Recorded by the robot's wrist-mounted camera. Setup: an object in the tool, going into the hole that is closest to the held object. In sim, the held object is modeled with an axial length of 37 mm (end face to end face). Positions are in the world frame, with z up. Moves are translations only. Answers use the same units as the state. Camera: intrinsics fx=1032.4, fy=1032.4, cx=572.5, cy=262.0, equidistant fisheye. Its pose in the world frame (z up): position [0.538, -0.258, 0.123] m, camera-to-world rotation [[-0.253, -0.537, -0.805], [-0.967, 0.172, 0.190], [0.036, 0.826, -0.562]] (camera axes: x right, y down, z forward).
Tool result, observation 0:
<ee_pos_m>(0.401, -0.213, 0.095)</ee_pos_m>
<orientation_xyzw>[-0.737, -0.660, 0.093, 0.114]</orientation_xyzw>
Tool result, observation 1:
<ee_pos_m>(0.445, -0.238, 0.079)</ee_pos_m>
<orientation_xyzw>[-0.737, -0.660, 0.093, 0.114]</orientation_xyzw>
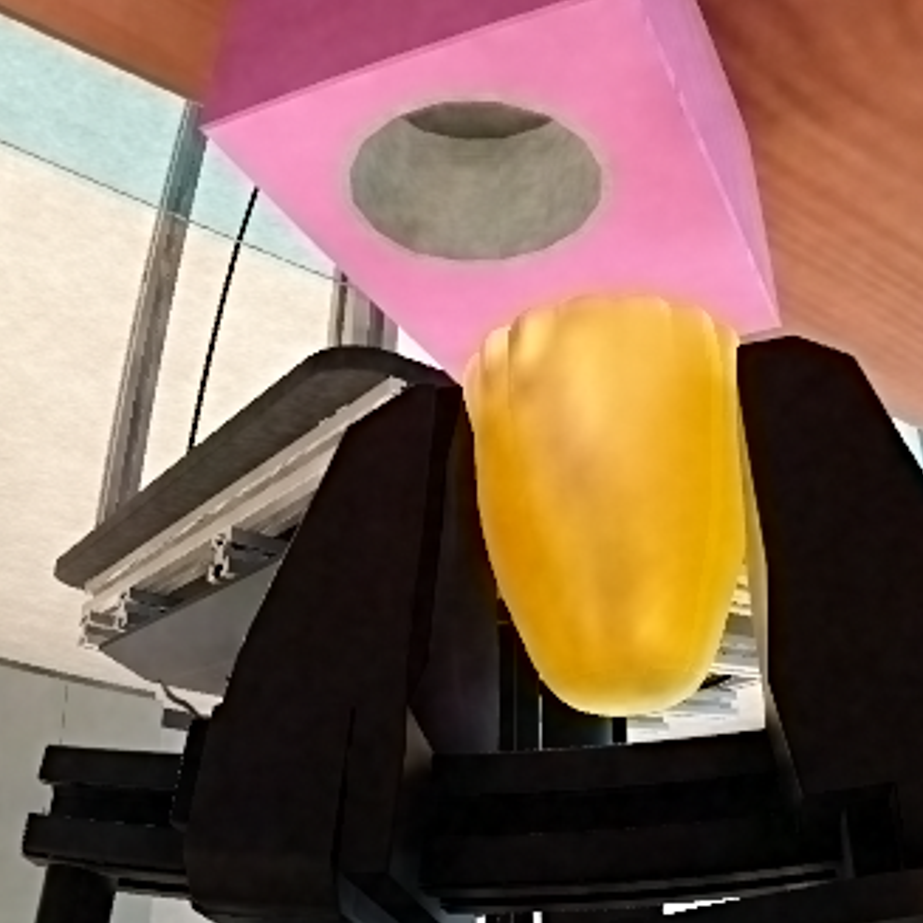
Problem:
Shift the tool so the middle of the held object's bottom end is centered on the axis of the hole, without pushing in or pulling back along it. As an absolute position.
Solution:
(0.446, -0.223, 0.079)
